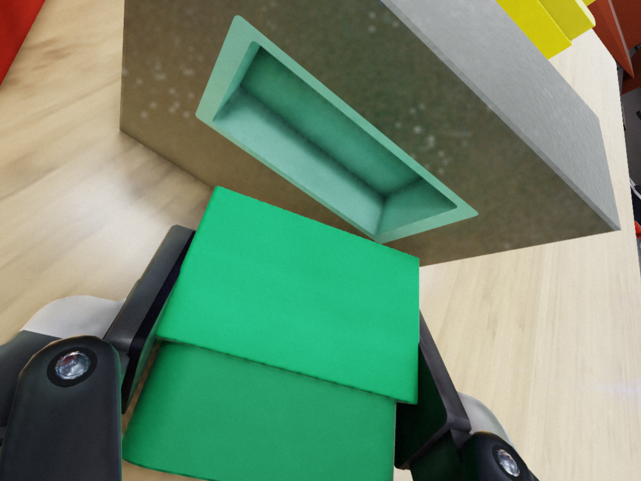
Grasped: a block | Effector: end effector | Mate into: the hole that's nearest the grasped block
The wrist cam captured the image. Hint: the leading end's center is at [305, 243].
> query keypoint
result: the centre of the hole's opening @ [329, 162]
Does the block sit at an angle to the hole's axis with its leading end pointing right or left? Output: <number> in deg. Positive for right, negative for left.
-9
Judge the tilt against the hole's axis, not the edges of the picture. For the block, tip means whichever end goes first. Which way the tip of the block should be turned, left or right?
It should be turned to the right.
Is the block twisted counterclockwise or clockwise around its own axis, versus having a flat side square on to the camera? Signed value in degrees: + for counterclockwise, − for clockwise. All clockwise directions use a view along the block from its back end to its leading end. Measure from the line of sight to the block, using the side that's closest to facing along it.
-15
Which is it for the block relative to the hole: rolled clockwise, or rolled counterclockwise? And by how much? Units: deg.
Counterclockwise, 12 degrees
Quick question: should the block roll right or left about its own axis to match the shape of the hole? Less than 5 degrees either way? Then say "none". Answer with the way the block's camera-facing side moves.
Right
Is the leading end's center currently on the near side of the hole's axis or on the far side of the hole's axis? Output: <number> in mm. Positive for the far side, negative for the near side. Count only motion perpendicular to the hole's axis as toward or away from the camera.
+25.8
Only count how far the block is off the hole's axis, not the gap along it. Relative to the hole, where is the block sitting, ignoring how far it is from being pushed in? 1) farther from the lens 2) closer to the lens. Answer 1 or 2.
1
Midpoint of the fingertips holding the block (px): [292, 281]
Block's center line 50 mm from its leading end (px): [265, 428]
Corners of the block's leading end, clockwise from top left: [215, 184], [420, 258], [368, 283], [206, 229]
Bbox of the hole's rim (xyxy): [211, 38, 459, 235]
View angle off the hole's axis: 50 degrees
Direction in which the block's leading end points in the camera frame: [0.20, -0.83, 0.53]
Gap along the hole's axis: 13.1 mm
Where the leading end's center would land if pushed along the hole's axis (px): [318, 210]
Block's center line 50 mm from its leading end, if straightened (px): [234, 417]
